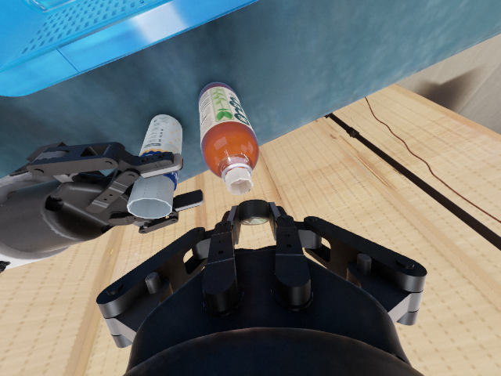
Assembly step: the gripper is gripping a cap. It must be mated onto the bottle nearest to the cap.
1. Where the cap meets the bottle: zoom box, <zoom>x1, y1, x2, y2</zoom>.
<zoom>200, 150, 300, 250</zoom>
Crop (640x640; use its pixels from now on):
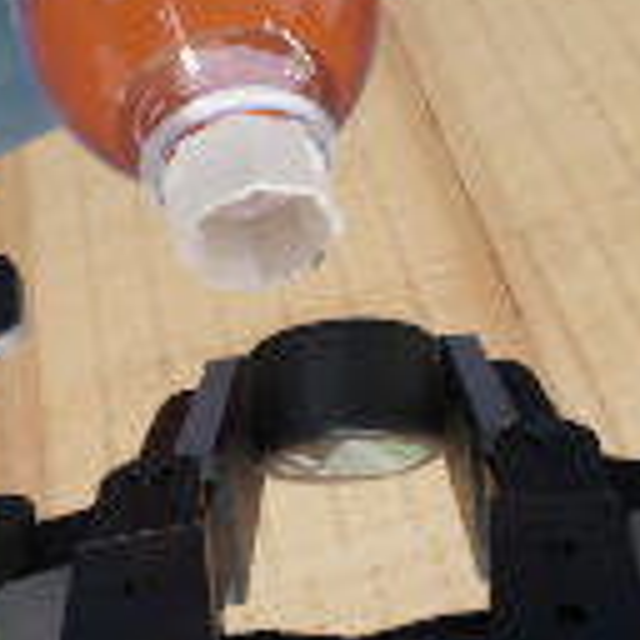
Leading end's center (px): [341, 354]
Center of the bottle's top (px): [261, 240]
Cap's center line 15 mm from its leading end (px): [350, 448]
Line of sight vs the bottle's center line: 51.8°
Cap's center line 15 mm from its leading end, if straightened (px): [366, 439]

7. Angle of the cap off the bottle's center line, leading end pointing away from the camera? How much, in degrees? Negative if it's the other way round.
-9.3

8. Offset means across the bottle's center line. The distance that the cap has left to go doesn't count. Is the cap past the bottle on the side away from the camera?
Yes

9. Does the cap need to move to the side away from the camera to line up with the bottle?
No

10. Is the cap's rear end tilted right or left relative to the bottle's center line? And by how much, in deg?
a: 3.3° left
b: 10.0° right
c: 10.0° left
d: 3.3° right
c

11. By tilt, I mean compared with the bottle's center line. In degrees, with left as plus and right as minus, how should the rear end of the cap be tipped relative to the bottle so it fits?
-10.0°
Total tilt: 13.6°
